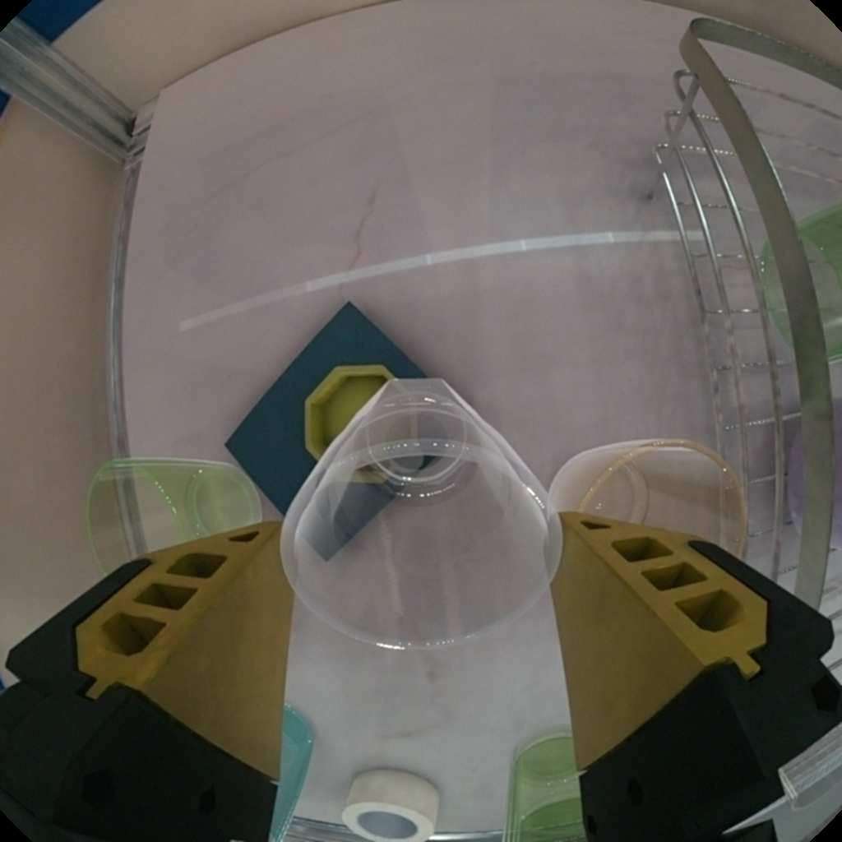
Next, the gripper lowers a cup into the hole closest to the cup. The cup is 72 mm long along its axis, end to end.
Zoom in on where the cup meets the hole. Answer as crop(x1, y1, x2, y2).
crop(250, 270, 610, 630)
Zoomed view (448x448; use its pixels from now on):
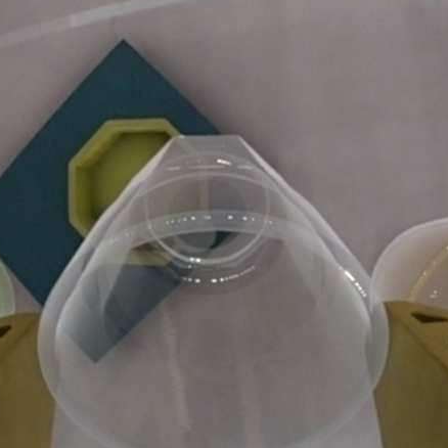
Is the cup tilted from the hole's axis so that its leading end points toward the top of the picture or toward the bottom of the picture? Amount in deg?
Up, 22°
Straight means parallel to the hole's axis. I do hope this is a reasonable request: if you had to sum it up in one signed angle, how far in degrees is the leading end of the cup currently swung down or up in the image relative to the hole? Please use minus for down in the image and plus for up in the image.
+22°
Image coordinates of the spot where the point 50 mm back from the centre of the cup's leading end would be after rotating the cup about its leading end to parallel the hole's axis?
(172, 215)
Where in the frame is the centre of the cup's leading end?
(207, 204)
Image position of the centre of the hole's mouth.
(135, 192)
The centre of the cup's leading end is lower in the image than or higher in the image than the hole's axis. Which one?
Lower
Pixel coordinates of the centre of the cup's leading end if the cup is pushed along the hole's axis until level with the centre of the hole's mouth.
(218, 201)
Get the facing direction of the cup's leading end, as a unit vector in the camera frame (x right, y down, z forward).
[-0.03, -0.39, 0.92]
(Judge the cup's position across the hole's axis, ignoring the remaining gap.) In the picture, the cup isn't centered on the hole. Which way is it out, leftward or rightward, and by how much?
Rightward, 31 mm
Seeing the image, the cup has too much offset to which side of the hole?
The right
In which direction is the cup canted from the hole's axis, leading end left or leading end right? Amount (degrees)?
Left, 8°
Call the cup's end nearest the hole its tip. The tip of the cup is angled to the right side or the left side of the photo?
It is angled to the left side.
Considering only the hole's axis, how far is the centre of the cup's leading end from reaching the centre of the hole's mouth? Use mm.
28 mm
